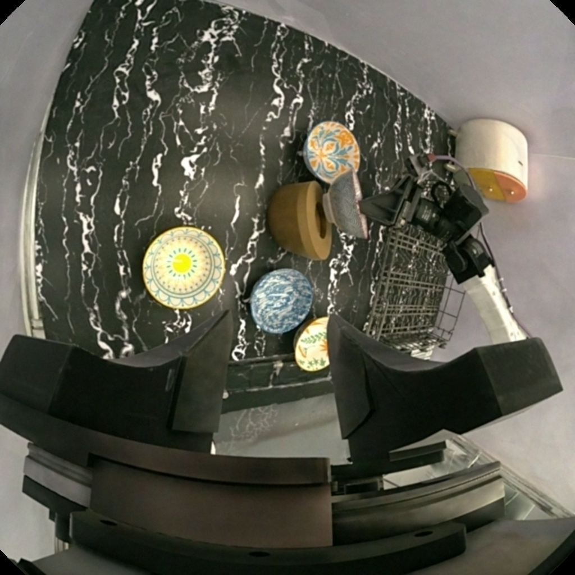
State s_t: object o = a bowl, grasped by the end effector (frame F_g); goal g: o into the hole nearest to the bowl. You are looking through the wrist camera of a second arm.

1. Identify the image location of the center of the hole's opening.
(321, 220)
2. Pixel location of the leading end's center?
(326, 208)
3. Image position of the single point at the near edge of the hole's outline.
(315, 221)
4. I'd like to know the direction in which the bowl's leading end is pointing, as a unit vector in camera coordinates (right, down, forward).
[-0.92, 0.10, 0.38]
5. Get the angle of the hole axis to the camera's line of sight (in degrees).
73.8°
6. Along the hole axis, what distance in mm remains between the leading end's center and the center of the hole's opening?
9.9 mm
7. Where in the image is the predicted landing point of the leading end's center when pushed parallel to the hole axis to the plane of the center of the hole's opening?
(321, 209)
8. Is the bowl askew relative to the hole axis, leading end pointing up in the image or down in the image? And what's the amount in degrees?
Down, 3.2°
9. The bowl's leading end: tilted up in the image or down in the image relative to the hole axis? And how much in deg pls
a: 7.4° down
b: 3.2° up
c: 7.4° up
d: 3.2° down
d
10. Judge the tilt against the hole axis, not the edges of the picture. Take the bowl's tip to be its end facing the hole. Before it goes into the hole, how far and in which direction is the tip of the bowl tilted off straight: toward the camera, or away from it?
3.0° toward the camera
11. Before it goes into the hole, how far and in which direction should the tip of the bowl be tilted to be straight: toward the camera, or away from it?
3.0° away from the camera
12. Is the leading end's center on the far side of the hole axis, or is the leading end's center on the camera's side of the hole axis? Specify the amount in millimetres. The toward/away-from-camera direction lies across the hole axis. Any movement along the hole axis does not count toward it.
Can't tell exactly from this view: probably between 2.0 mm to the camera's side and 22.0 mm to the far side. I'd look again from closer, or from another side.
